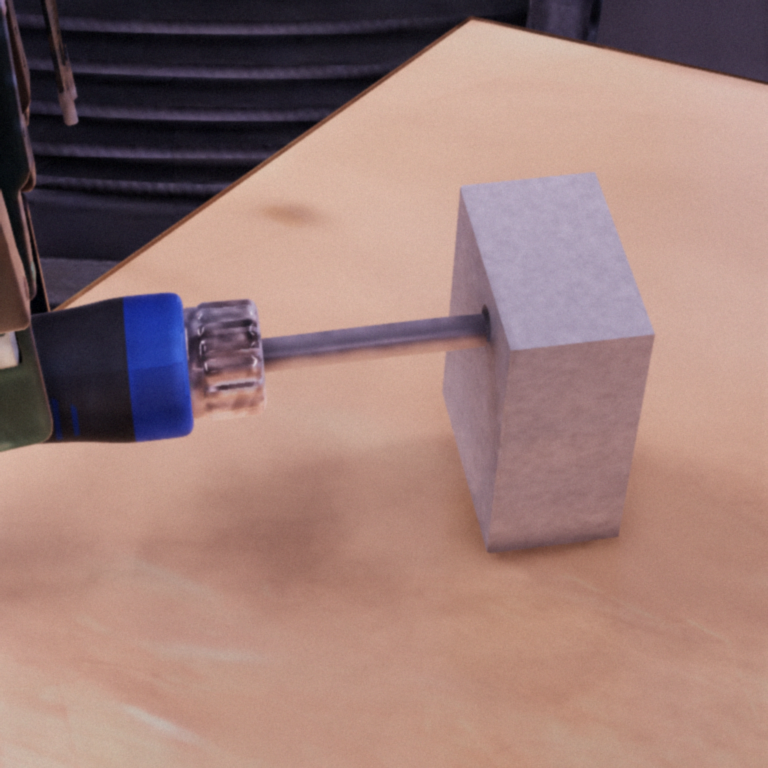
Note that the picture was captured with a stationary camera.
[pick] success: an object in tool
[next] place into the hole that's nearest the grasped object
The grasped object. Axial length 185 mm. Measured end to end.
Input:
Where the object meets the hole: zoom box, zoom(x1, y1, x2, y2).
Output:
zoom(360, 240, 510, 390)
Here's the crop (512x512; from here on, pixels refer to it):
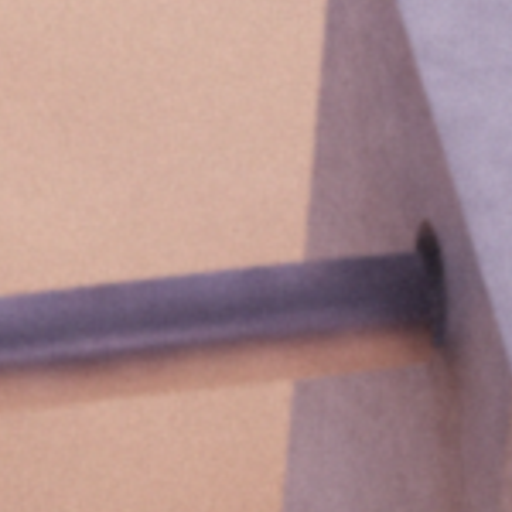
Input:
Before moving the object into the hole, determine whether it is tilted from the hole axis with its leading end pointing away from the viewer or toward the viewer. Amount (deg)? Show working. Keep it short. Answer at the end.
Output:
If it were straight, the object would be seen about 78° from end-on
It's seen about 83° from end-on
Its back end leans 83 - 78 = 5° away from the viewer, so its leading end points toward the viewer
So: 5° toward
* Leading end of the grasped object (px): (424, 307)
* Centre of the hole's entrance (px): (431, 283)
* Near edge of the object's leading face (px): (431, 306)
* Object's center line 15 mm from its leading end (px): (208, 329)
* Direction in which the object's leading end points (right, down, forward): [0.99, -0.11, 0.07]
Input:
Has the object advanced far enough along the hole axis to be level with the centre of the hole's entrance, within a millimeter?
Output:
Yes
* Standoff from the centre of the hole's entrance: 0.7 mm
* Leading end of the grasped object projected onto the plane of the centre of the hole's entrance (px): (435, 305)
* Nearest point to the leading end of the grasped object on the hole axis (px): (420, 284)
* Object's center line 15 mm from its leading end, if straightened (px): (211, 331)
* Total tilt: 5°
